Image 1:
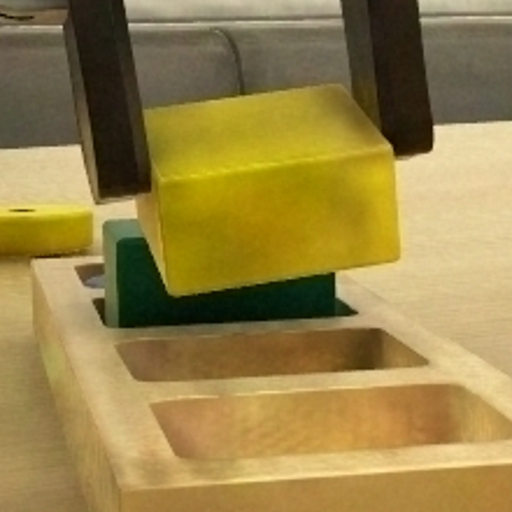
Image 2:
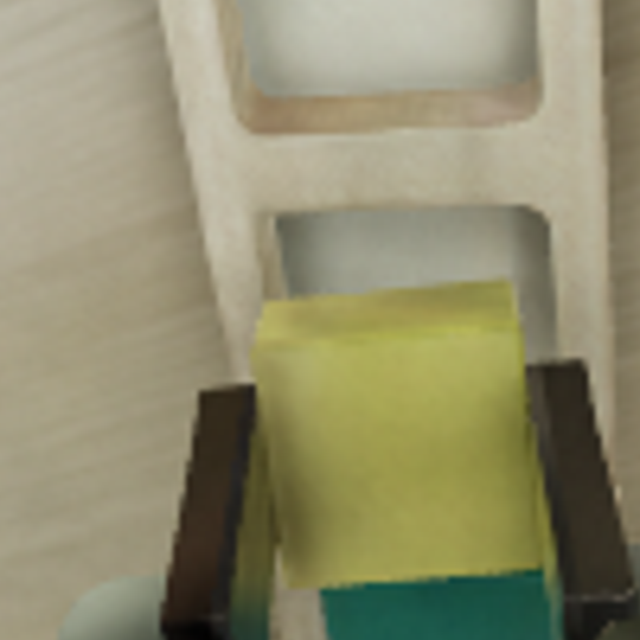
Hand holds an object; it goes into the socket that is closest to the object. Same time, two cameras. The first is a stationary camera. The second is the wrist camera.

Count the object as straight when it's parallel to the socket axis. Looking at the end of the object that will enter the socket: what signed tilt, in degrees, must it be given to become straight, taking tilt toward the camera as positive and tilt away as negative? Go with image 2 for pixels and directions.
15°
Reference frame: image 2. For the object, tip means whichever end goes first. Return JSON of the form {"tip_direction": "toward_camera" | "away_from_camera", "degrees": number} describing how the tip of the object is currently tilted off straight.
{"tip_direction": "away_from_camera", "degrees": 15}
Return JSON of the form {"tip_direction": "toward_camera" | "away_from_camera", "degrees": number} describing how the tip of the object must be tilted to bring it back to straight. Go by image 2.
{"tip_direction": "toward_camera", "degrees": 15}
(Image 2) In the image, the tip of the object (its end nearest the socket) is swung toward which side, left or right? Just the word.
left
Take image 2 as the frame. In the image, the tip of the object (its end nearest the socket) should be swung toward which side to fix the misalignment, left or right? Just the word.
right
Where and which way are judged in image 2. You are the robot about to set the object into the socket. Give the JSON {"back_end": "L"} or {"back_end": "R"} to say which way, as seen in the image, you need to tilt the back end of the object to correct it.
{"back_end": "L"}
